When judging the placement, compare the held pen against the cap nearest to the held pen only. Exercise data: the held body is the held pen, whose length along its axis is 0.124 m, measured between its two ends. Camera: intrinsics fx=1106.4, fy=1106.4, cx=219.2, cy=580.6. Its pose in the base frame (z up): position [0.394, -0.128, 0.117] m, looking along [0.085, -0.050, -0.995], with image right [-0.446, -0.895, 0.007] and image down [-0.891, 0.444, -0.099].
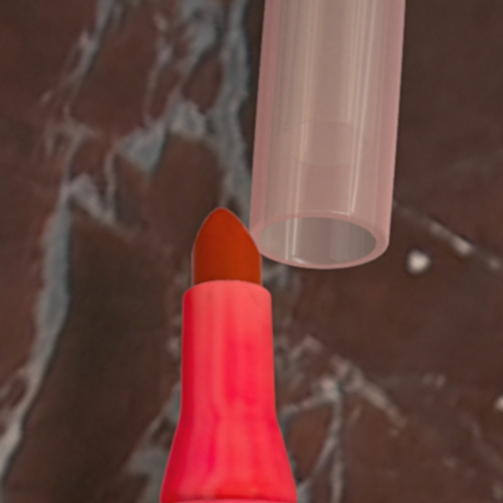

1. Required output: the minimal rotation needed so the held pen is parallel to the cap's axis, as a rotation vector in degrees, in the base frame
[0, 0, -5]
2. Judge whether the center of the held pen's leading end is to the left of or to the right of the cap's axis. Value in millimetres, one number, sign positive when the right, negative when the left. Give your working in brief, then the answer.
Leading end at (226, 218), cap at (317, 242)
Gap along the axis ≈ 5.4 mm
Pushed straight in, it lands at (230, 159)
Its miss has a component of 92.3 px to the left
Scale that way ≈ 10.51 px/mm
Offset = 92.3 / 10.51 = 8.8 mm
Final answer: -8.8
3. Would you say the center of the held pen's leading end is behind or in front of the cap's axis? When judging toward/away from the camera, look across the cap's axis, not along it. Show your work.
Leading end at (226, 218), cap at (317, 242)
Gap along the axis ≈ 5.4 mm
Pushed straight in, it lands at (230, 159)
Its miss has a component of 76.2 px toward the viewer
Scale that way ≈ 4.63 px/mm
Offset = 76.2 / 4.63 = 16.5 mm
Final answer: In front
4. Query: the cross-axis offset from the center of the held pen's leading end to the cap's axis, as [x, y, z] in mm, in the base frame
[-4.7, -7.9, -16.2]
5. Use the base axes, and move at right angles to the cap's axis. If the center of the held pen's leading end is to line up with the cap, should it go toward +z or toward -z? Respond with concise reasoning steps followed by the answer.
Move to the right ≈ 8.8 mm, along [-0.51, -0.86, 0.03]
Move away from the viewer ≈ 16.4 mm, along [-0.01, -0.02, -1.00]
z: 8.8 × 0.03 + 16.4 × -1.0 = -16.1 mm
Final answer: -z
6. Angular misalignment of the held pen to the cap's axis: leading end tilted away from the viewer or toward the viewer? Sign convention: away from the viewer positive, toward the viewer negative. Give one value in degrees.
0
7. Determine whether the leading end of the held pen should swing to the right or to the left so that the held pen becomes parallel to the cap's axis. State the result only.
Right
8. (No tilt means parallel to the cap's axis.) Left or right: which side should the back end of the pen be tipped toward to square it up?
Left
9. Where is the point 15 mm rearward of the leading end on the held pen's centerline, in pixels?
(227, 385)
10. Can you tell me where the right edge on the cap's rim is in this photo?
(373, 245)
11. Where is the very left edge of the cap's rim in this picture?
(262, 238)
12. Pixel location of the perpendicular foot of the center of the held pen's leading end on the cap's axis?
(314, 293)
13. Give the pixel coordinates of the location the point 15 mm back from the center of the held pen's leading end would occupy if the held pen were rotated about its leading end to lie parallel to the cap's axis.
(213, 385)
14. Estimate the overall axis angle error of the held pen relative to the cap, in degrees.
5
